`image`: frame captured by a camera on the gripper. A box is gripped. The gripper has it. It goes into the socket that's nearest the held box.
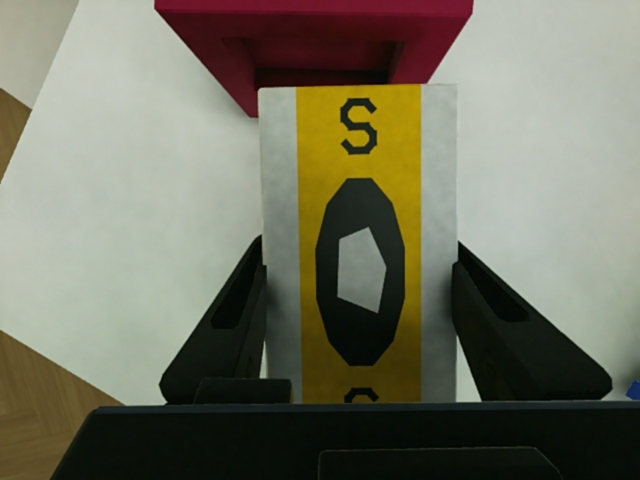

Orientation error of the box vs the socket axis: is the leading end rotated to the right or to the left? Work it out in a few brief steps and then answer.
Leading end at (351,110)
50 mm back along its center line: (353,231)
If it were straight, that would be at (343,231)
The difference has a component of 9.2 px to the right
At about 2.37 px/mm, that's 9.2 / 2.37 = 3.9 mm
Its back end leans asin(3.9 / 50) = 4° that way, so its leading end points to the left
Final answer: Left
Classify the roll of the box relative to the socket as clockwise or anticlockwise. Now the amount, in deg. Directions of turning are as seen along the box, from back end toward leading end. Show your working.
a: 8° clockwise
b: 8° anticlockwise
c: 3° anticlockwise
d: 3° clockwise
Across its leading end, its midline runs from (269,112) to (434,108)
Matched to the socket, that would run from (270,113) to (436,106)
So it's rolled about 3° clockwise
Final answer: d
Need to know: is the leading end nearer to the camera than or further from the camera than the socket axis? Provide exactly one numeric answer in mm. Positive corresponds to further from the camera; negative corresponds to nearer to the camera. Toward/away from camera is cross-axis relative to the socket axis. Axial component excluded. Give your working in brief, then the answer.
Leading end at (351,110), socket at (315,71)
Gap along the axis ≈ 22.2 mm
Pushed straight in, it lands at (355,53)
Its miss has a component of 19.4 px nearer to the camera
Scale that way ≈ 1.26 px/mm
Offset = 19.4 / 1.26 = 15.4 mm
Final answer: -15.4
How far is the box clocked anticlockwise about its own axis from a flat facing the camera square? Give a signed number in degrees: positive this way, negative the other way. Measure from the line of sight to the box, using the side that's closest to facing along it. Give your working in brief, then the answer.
Across its leading end, its midline runs from (269,112) to (434,108)
Square to the camera, that would run from (271,115) to (437,104)
So it's rolled about 6° clockwise
Final answer: -6
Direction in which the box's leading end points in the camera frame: [-0.02, -1.00, -0.05]
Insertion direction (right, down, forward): [0.06, -1.00, -0.07]
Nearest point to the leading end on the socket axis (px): (313,120)
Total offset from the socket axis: 22.7 mm
